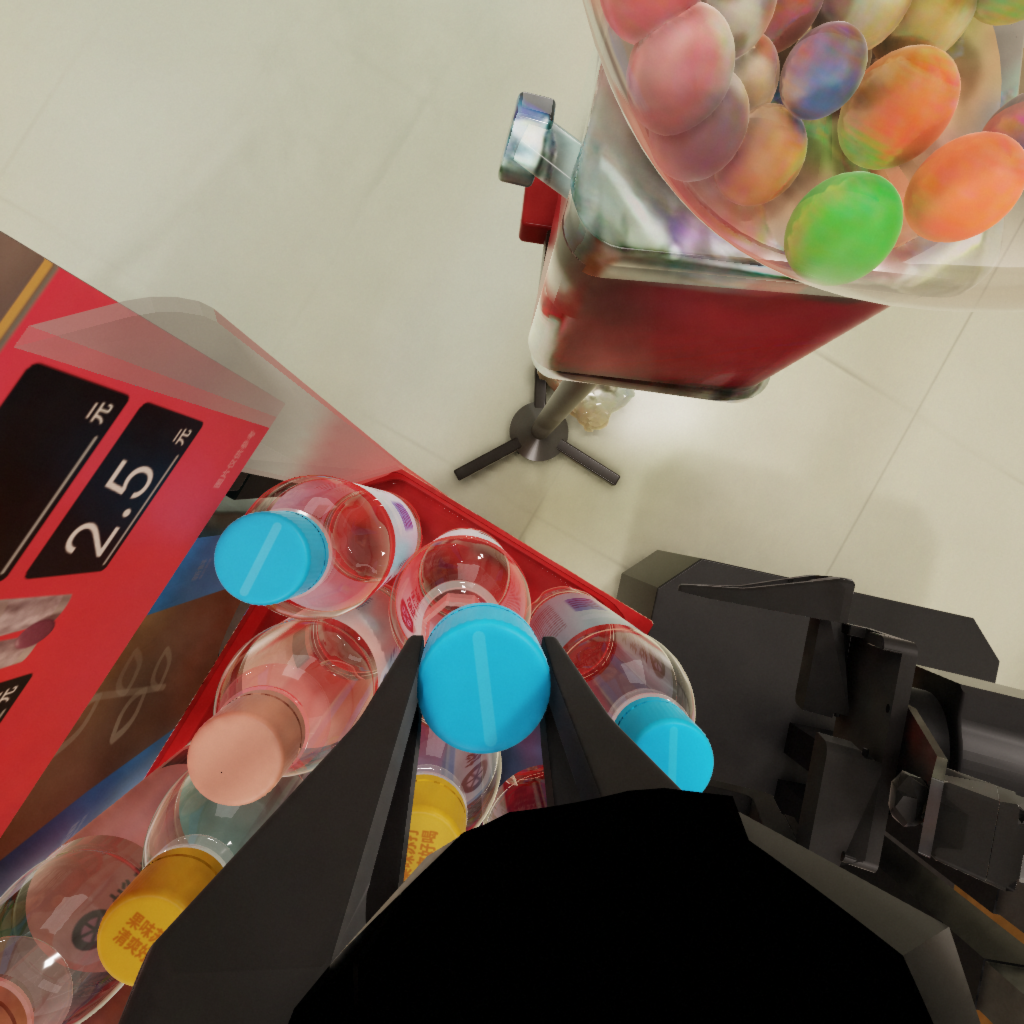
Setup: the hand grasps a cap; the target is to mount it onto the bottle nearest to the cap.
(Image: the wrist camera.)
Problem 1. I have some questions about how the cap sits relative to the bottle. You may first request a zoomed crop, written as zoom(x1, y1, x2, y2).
zoom(400, 560, 600, 760)
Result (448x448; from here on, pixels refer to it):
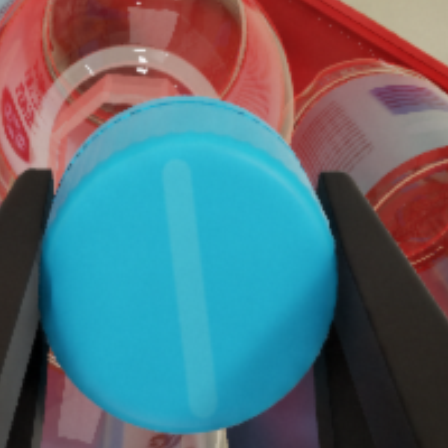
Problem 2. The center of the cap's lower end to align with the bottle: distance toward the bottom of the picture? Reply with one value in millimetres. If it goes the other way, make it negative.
2
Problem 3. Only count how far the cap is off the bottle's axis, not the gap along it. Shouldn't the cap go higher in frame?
No
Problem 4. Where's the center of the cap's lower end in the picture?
(184, 228)
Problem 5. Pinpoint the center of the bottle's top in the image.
(127, 174)
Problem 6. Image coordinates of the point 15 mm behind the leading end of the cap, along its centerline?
(188, 270)
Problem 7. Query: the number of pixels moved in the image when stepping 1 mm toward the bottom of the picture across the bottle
7.1
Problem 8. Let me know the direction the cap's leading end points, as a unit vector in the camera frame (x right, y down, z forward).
[-0.08, 0.01, 1.00]
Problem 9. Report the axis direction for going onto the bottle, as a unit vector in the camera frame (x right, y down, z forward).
[-0.07, 0.00, 1.00]
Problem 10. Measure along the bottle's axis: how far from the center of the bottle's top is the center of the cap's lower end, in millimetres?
Unclear when looking along the axis: about 30 to 48 mm. A side view would settle it.
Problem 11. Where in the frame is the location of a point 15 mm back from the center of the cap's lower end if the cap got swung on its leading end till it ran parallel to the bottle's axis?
(186, 270)
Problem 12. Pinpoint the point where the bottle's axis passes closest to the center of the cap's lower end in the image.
(117, 250)
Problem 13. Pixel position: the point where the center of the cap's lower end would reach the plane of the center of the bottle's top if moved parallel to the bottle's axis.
(179, 156)
